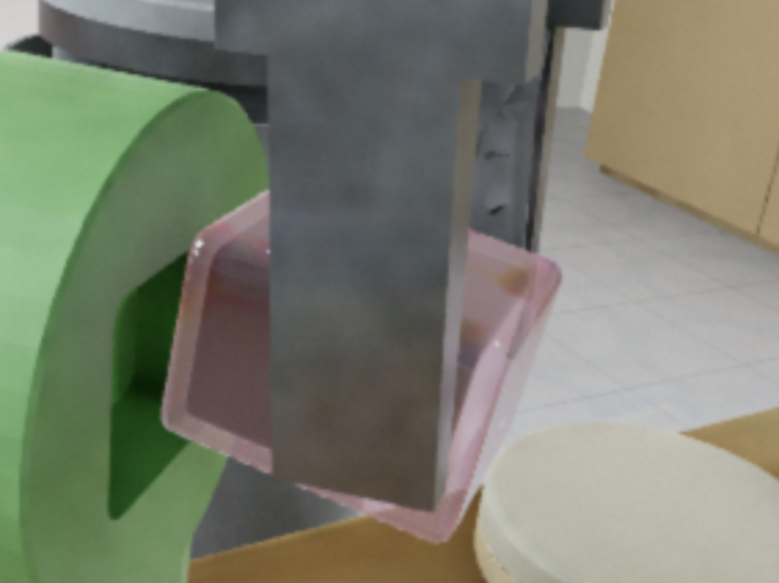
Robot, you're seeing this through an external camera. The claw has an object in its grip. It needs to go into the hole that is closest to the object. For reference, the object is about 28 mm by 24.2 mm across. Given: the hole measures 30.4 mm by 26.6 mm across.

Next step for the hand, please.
Tilt the object's tail end 8 degrees toward the top of the picture, pivoting on its leading end. Move the object 9.5 mm toward the bottom of the picture and 1.6 mm further from the camera. Then slide it straight in.

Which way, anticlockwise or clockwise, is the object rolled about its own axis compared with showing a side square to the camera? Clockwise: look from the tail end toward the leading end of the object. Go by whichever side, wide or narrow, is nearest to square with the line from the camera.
anticlockwise

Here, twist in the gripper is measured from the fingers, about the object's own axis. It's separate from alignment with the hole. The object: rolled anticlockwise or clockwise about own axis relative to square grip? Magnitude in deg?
anticlockwise, 3 degrees
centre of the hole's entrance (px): (175, 363)
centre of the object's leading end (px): (233, 290)
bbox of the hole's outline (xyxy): [107, 215, 235, 532]
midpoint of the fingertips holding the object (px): (417, 395)
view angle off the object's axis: 70 degrees
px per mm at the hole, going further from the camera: 3.2
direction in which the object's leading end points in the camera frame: [-0.92, -0.36, 0.18]
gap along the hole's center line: 5.1 mm
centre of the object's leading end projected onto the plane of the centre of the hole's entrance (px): (190, 280)
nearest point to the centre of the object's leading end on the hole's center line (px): (217, 373)
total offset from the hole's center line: 9.6 mm
